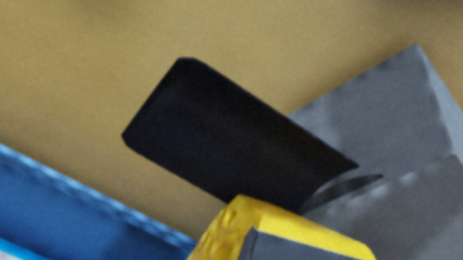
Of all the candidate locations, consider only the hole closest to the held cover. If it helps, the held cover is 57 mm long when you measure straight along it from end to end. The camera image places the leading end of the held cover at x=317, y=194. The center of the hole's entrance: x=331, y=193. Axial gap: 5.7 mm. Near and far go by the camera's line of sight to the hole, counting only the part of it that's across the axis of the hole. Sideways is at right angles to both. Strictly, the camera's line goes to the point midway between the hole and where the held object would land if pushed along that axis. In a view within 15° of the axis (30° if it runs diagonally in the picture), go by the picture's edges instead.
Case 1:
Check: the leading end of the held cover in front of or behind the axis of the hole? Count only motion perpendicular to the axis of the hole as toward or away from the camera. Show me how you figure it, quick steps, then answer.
Leading end at x=317, y=194, hole at x=331, y=193
Gap along the axis ≈ 5.7 mm
Pushed straight in, it lands at x=328, y=207
Its miss has a component of 8.2 px toward the viewer
Scale that way ≈ 1.81 px/mm
Offset = 8.2 / 1.81 = 4.5 mm
=> In front
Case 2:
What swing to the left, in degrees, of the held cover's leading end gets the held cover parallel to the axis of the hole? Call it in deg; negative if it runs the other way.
17
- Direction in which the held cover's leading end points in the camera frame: [0.79, 0.55, 0.28]
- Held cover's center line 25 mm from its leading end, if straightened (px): x=267, y=135
